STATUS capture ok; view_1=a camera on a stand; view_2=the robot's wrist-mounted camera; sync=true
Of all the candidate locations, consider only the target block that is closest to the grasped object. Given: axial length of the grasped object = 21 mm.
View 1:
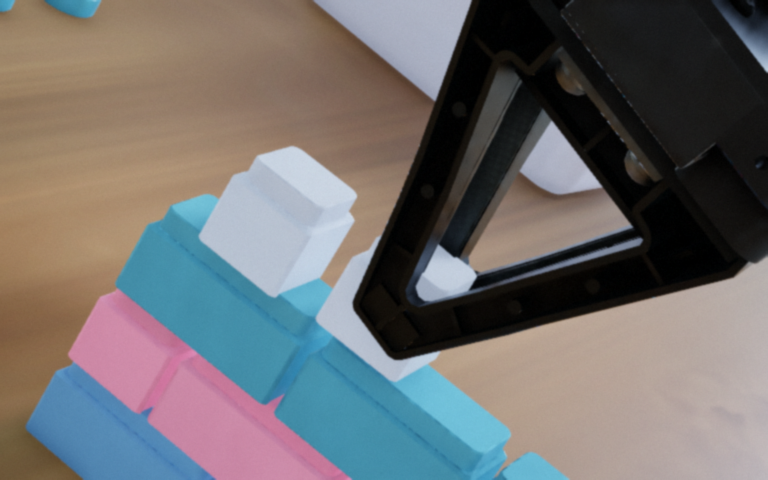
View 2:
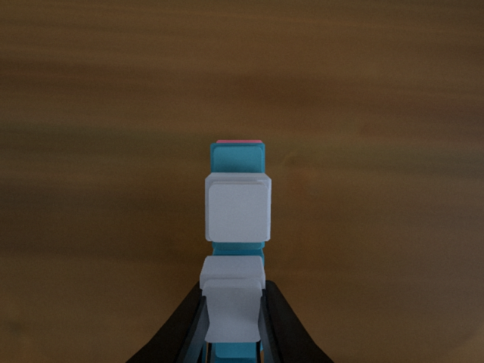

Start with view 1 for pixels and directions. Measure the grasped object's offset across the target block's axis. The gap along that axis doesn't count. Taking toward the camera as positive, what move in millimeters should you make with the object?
1.5 mm
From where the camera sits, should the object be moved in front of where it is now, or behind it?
in front
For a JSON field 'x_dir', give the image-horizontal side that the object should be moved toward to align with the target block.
right
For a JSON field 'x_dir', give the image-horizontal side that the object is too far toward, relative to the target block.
left
